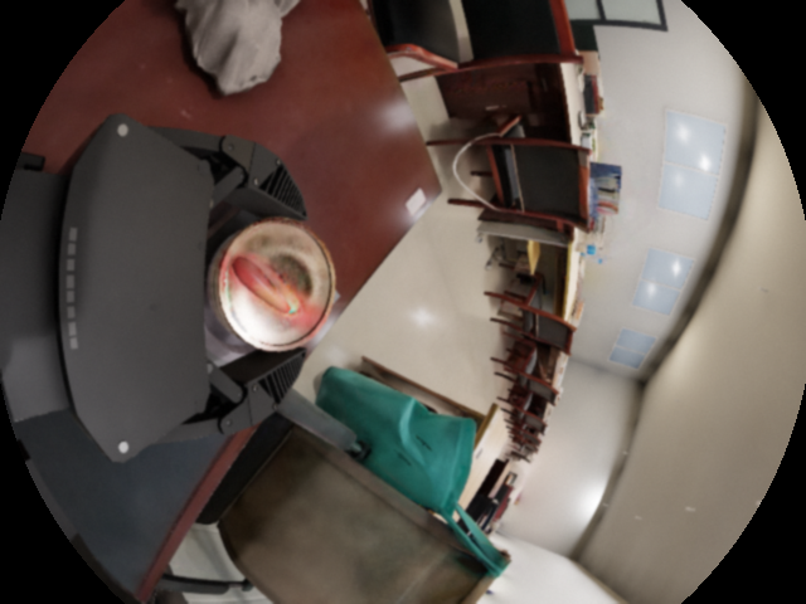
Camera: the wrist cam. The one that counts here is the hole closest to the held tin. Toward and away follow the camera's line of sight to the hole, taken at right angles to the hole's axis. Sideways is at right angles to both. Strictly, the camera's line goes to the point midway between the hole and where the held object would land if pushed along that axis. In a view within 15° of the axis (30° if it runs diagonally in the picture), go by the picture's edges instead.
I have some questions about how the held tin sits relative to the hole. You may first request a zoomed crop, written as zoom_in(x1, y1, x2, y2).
zoom_in(140, 150, 410, 420)
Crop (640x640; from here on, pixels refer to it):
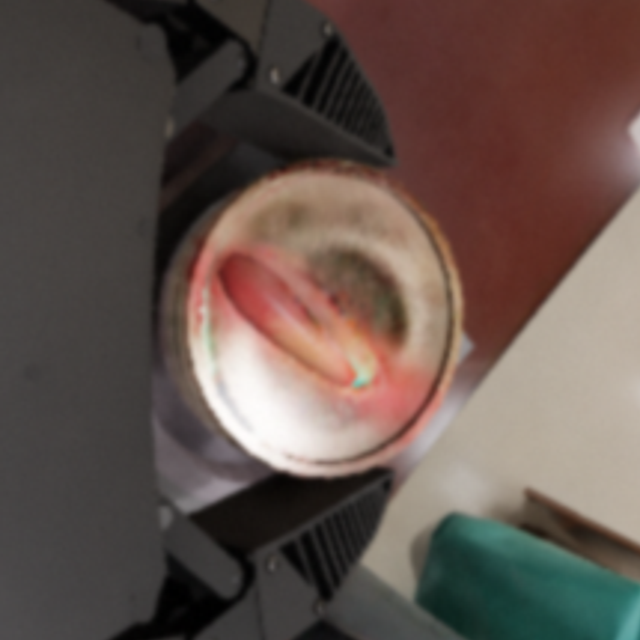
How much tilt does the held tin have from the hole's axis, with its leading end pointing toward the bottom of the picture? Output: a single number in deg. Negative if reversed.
9.7
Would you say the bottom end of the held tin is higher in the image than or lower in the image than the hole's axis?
Higher
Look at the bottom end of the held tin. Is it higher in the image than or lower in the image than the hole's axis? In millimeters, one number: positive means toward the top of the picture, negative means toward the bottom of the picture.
13
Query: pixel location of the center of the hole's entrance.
(271, 361)
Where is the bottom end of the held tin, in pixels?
(287, 317)
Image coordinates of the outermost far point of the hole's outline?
(363, 414)
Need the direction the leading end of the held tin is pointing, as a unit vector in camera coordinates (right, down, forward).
[-0.79, -0.05, 0.62]
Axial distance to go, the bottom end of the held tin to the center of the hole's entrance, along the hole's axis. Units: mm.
9 mm
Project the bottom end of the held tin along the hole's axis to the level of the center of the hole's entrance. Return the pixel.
(276, 312)
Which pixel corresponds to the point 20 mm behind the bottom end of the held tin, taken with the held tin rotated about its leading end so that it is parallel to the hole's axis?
(315, 332)
